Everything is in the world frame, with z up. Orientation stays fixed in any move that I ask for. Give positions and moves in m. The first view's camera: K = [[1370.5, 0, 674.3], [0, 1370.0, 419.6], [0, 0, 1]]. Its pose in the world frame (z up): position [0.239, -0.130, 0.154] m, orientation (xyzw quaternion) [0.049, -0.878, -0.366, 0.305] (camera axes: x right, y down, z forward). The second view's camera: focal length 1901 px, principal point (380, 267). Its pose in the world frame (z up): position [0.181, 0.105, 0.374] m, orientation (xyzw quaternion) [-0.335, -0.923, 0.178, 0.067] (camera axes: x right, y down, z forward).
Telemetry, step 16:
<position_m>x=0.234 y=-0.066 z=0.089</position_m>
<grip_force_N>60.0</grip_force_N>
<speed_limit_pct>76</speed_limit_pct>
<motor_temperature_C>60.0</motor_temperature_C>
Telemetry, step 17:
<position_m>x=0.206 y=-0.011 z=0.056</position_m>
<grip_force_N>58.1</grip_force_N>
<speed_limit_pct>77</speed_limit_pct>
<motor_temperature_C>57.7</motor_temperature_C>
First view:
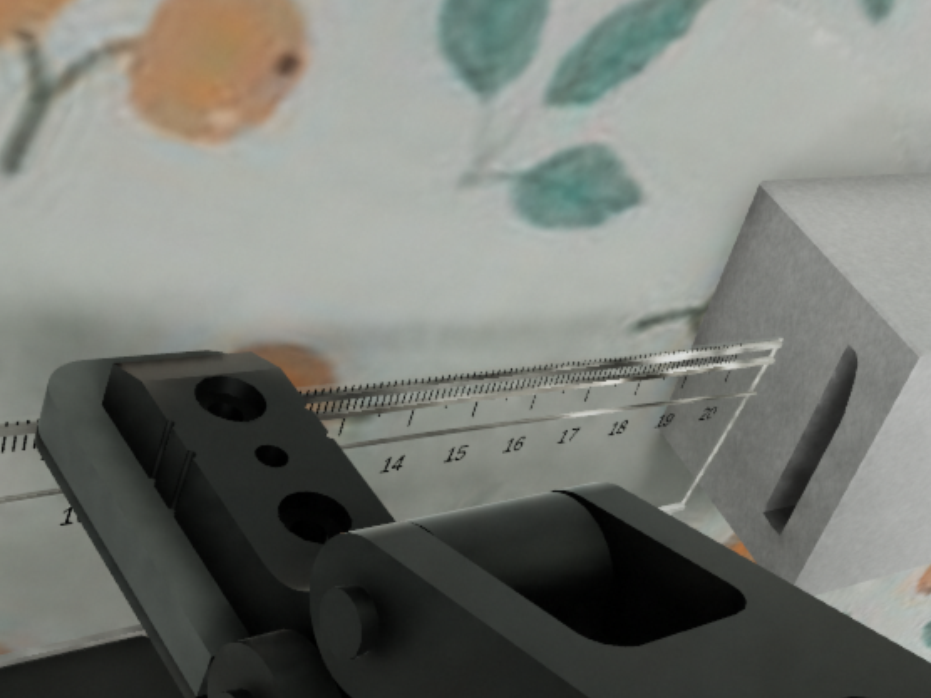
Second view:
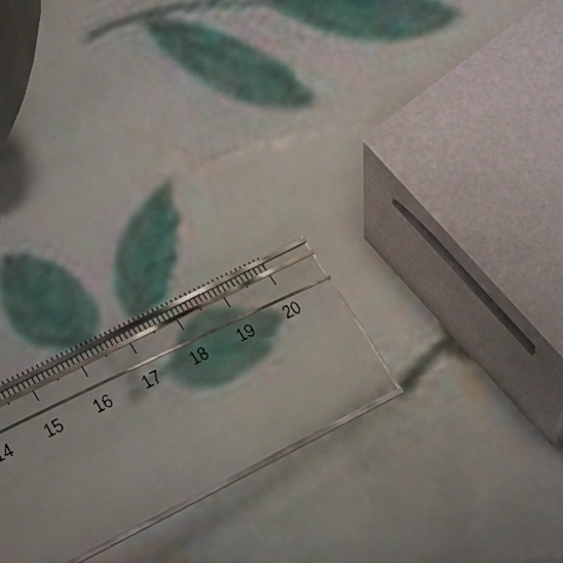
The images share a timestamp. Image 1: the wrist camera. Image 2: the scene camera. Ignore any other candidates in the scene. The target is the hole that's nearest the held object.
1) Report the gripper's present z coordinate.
0.056

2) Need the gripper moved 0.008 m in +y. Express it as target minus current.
x=0.000 y=0.008 z=0.000

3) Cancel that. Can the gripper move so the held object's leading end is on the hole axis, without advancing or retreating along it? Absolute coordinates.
x=0.206 y=-0.004 z=0.057
